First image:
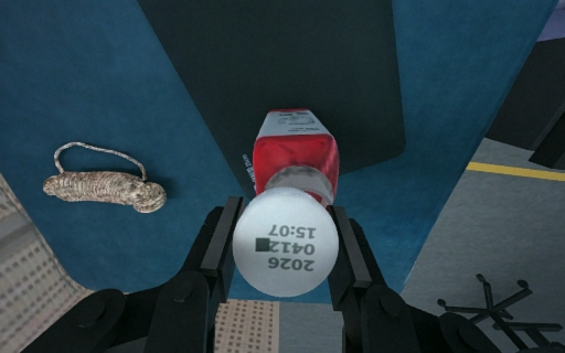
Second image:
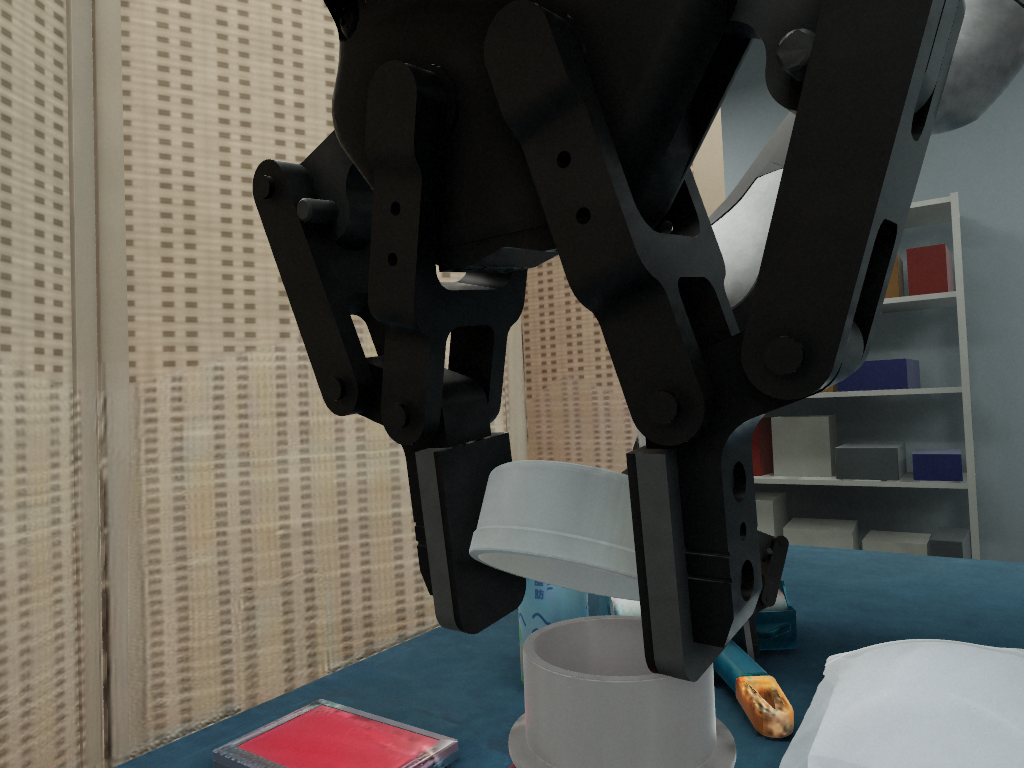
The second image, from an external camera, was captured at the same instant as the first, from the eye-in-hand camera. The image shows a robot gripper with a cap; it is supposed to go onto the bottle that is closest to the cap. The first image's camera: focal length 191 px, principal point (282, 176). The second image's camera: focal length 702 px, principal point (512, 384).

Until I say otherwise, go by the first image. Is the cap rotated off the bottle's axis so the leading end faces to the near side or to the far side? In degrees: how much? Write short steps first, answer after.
If it were straight, the cap would be seen about 43° from end-on
It's seen about 19° from end-on
Its back end leans 43 - 19 = 24° to the near side, so its leading end points to the far side
Final answer: Far side, 24°
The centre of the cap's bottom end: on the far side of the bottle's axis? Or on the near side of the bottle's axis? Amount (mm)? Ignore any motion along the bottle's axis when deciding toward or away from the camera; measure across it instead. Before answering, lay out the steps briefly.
The first image: leading end at (284, 231), bottle at (300, 216)
The second image: leading end at (572, 578), bottle at (615, 643)
Let g be the gap along the axis, d the offset away from the first image's camera, and s the offset to the right in the first image
s ≈ -8.4 mm
In the first image it looks 5.7 mm out along the axis: 0.63 g + 0.78 d + 0.05 s = 5.7
In the second image it looks 11.5 mm out along the axis: 0.95 g - 0.3 d - 0.11 s = 11.5
Solving: g = 10.8 mm, d = -0.9 mm
Final answer: Near side, 0.9 mm
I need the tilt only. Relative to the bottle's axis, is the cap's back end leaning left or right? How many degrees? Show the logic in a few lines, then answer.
Leading end at (284, 231)
10 mm back along its center line: (285, 239)
If it were straight, that would be at (284, 248)
The difference has a component of 1.8 px right
At about 2.49 px/mm, that's 1.8 / 2.49 = 0.7 mm
Its back end leans asin(0.7 / 10) = 4° that way, so its leading end points left
Final answer: Right, 4°
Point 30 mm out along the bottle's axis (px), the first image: (307, 269)
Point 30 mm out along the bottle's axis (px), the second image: (608, 477)
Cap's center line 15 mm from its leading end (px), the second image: (586, 501)
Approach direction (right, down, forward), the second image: [0.04, 1.00, -0.03]
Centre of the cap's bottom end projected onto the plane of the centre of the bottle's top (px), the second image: (574, 636)
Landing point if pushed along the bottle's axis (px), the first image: (284, 215)
